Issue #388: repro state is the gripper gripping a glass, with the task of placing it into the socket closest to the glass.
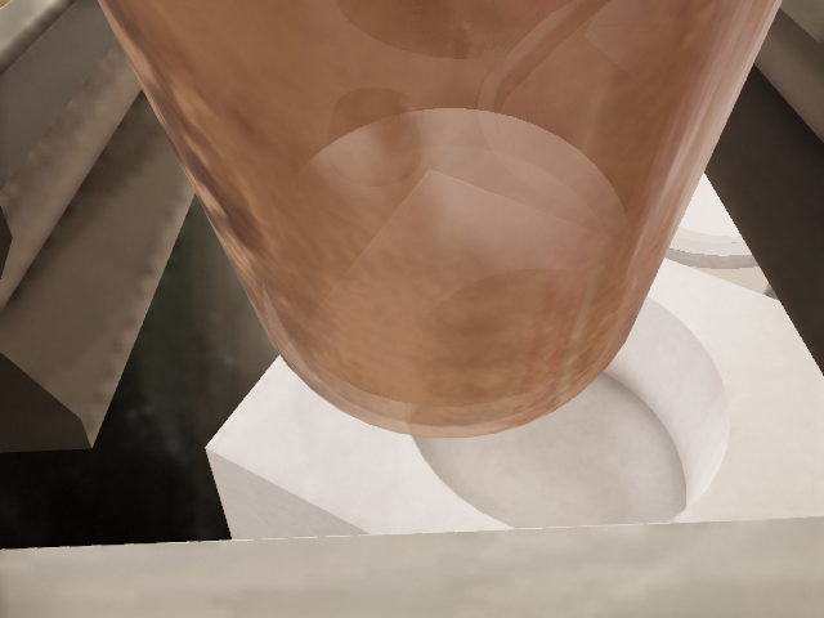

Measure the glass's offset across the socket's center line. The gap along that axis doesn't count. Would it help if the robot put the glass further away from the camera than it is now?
Yes
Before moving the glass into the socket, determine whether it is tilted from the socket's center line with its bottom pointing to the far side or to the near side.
far side
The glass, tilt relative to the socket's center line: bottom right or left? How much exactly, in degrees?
2 degrees right
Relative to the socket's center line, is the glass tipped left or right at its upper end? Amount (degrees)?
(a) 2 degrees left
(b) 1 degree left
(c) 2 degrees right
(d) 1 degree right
a
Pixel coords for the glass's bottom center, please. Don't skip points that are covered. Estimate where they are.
[447, 271]
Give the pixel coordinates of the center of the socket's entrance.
[563, 388]
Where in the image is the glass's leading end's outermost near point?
[408, 439]
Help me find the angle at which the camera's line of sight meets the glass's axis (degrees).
35
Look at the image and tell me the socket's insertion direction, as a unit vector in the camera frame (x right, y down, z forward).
[-0.03, 0.64, 0.77]
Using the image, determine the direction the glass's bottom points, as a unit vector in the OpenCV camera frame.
[0.05, 0.54, 0.84]
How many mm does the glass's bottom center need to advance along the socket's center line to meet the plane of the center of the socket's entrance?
36.4 mm
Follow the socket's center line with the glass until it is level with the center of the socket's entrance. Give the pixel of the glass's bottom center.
[435, 417]
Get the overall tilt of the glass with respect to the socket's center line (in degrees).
8
